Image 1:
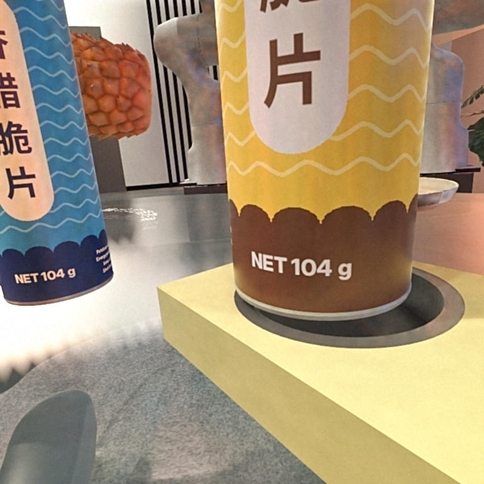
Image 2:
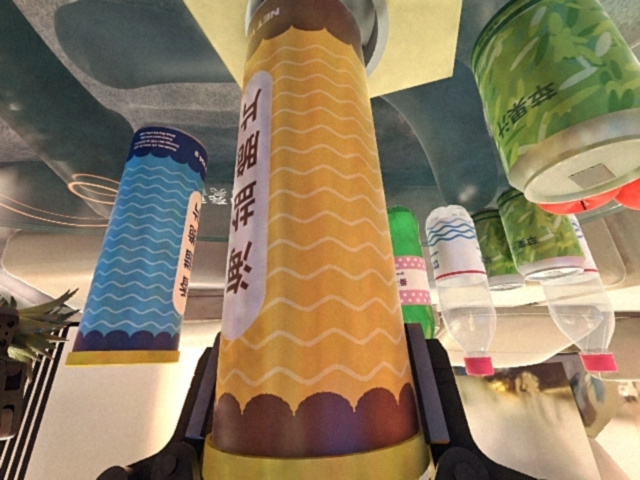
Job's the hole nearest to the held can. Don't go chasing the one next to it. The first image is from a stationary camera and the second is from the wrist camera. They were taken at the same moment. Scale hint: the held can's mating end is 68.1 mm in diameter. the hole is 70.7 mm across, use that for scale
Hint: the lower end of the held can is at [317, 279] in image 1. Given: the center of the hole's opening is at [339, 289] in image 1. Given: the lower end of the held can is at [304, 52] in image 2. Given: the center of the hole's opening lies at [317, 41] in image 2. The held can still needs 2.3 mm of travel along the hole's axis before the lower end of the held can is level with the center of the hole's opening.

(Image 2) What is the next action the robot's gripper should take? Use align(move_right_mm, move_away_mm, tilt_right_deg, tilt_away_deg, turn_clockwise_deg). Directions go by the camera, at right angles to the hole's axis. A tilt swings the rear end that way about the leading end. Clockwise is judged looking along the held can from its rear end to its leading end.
align(7.7, -5.0, -1, 1, 0)
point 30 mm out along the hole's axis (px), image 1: [339, 213]
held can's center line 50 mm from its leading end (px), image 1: [318, 151]
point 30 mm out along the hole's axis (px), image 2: [318, 77]
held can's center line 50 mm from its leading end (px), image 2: [306, 115]
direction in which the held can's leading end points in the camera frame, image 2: [-0.04, -0.92, 0.39]
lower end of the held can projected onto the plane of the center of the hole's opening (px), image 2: [304, 50]
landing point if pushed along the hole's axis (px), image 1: [317, 284]
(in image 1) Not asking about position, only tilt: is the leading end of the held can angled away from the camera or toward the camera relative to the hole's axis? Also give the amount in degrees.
away, 1°
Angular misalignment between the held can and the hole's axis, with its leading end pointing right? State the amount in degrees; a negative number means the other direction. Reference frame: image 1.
-1
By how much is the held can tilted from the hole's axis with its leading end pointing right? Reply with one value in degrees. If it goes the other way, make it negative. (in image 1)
-1
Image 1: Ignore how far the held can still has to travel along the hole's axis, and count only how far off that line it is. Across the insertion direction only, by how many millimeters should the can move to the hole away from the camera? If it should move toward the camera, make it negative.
-3.8 mm
